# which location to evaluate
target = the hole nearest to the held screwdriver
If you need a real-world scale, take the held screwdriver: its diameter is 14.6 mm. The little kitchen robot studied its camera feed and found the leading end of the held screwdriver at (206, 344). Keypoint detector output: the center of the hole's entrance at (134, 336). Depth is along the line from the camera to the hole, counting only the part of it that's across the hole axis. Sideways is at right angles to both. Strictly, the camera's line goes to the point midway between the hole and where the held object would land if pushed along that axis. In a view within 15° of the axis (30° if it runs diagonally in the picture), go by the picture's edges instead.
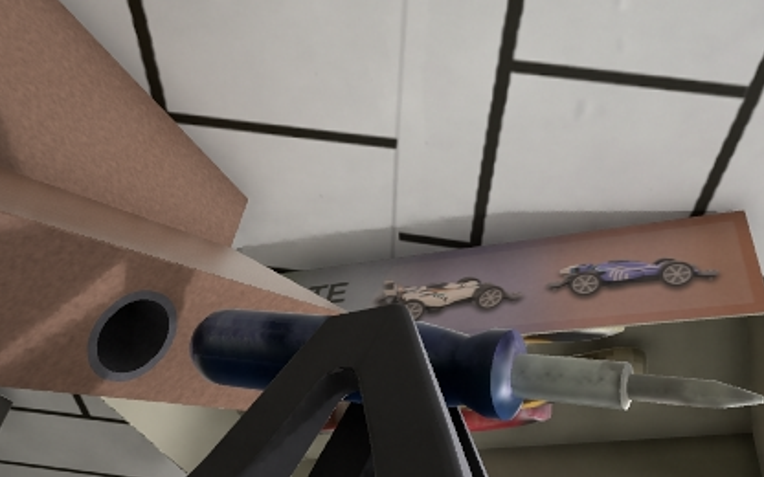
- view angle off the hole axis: 43°
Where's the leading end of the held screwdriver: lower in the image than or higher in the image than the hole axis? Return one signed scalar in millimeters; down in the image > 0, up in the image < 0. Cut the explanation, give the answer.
-6
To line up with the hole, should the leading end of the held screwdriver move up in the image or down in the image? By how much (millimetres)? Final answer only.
down, 6 mm
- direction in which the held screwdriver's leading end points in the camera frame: [-0.87, -0.01, 0.50]
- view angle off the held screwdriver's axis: 45°
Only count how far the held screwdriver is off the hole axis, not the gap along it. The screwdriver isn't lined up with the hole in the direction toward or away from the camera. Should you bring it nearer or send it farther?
Nearer
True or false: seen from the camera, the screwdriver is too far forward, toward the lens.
False
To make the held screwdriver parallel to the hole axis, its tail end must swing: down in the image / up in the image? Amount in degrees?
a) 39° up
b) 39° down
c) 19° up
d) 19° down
d
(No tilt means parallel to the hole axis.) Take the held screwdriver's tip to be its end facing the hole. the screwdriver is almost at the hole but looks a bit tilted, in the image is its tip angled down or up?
its tip is angled down.
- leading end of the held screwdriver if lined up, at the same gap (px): (181, 370)
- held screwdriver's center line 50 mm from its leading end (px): (430, 366)
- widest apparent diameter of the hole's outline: 84 px
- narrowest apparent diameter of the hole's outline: 59 px
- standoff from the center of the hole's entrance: 16 mm
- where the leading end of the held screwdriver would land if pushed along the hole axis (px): (159, 313)
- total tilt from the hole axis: 20°
